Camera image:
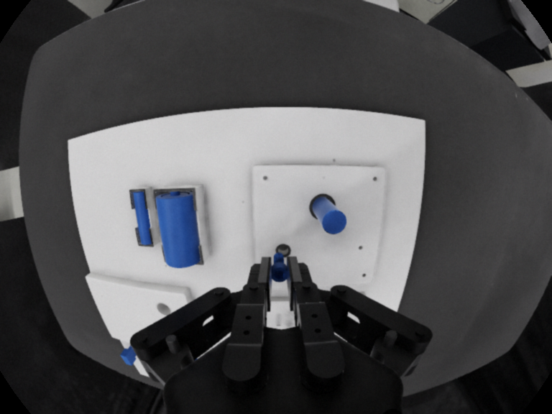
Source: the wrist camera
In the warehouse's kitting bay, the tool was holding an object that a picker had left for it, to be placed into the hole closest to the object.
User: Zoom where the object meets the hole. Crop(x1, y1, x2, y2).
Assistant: crop(230, 210, 330, 310)
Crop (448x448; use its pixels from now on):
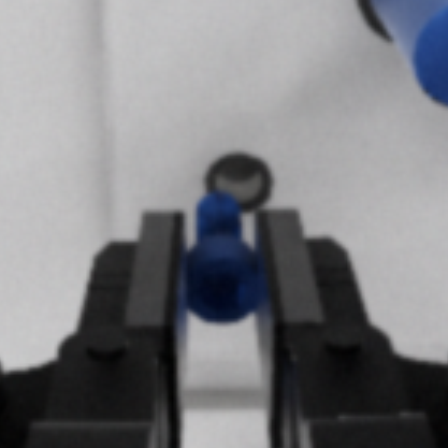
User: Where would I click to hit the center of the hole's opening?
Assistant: (239, 183)
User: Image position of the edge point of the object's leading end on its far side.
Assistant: (218, 230)
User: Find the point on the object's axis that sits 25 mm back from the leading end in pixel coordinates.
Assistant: (220, 281)
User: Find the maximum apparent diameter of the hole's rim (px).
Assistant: 47 px
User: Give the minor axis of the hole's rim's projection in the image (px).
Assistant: 41 px
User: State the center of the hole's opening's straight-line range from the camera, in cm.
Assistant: 18.8 cm
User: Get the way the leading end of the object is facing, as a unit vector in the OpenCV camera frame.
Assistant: [0.00, -0.24, 0.97]
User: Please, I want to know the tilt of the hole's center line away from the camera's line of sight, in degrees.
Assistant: 25 degrees
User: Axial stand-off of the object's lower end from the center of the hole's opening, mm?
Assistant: 7.4 mm
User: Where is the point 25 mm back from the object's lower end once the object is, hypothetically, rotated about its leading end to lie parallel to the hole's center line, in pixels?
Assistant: (218, 280)
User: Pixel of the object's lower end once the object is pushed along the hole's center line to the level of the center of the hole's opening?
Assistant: (218, 193)
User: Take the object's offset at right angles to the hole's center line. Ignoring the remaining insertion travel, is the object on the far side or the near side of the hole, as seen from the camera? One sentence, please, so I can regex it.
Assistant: It is on the far side.
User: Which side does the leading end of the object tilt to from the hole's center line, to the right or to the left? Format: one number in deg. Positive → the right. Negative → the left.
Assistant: -1
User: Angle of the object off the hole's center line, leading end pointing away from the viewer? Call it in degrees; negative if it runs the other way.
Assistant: -1
